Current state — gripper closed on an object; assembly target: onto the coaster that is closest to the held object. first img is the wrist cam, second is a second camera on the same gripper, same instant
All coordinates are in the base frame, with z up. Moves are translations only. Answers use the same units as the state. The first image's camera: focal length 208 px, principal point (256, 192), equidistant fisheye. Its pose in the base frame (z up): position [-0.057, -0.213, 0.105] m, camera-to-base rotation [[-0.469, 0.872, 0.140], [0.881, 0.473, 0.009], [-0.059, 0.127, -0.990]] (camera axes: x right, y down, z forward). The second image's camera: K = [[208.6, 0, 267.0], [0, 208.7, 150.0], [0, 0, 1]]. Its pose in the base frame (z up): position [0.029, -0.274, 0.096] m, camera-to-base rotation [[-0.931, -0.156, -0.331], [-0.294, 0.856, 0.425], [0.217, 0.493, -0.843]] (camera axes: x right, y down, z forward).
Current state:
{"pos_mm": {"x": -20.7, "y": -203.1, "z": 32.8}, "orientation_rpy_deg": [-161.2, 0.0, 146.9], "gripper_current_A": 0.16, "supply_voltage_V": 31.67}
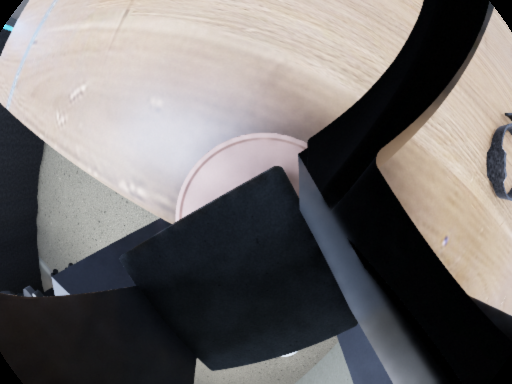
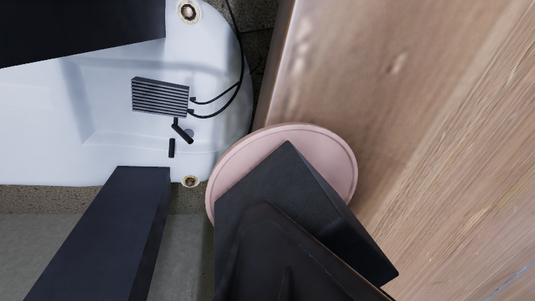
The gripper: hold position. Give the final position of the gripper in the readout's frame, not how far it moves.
{"x": -20.7, "y": -203.1, "z": 32.8}
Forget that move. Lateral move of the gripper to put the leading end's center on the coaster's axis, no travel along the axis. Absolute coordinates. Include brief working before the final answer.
Now at {"x": -20.7, "y": -203.1, "z": 32.8}
Move by {"x": -6.0, "y": 2.6, "z": 0.0}
x: -20.7 - 6.0 = -26.7
y: -203.1 + 2.6 = -200.5
z: 32.8 + 0.0 = 32.8
Answer: {"x": -26.7, "y": -200.5, "z": 32.8}
